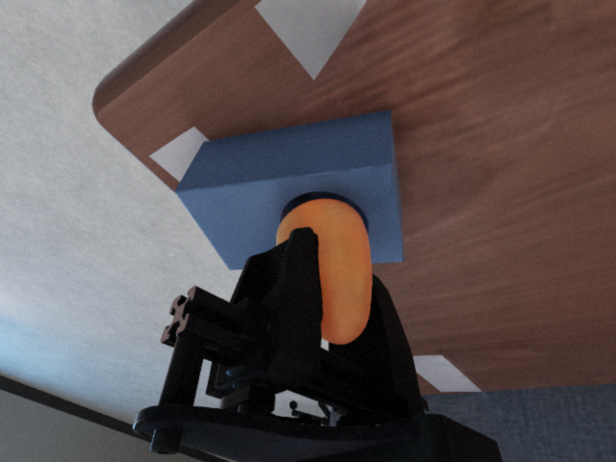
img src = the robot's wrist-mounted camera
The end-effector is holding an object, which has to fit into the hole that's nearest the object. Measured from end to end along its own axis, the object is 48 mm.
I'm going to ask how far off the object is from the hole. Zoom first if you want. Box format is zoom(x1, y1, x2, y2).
zoom(130, 90, 420, 380)
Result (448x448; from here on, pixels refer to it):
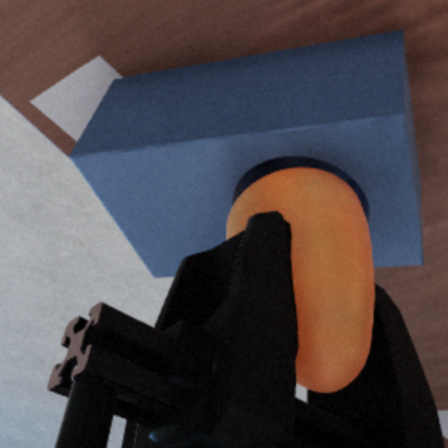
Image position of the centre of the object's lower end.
[294, 223]
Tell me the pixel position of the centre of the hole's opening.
[300, 209]
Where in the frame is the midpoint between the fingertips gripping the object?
[299, 268]
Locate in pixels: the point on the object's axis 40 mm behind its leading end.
[323, 352]
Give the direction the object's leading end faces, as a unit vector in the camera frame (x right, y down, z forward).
[-0.12, -0.65, 0.75]
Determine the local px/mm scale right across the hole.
3.6
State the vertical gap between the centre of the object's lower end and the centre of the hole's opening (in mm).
9.3 mm
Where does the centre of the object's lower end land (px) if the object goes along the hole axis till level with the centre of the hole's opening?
[299, 197]
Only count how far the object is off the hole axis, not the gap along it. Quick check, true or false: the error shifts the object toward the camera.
True
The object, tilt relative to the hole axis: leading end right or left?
left
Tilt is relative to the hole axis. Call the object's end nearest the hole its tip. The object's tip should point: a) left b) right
b
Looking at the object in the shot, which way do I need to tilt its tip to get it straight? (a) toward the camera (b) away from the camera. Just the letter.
a
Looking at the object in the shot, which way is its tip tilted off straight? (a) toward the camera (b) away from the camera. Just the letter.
b
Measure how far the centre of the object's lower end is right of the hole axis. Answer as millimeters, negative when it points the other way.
-1.0
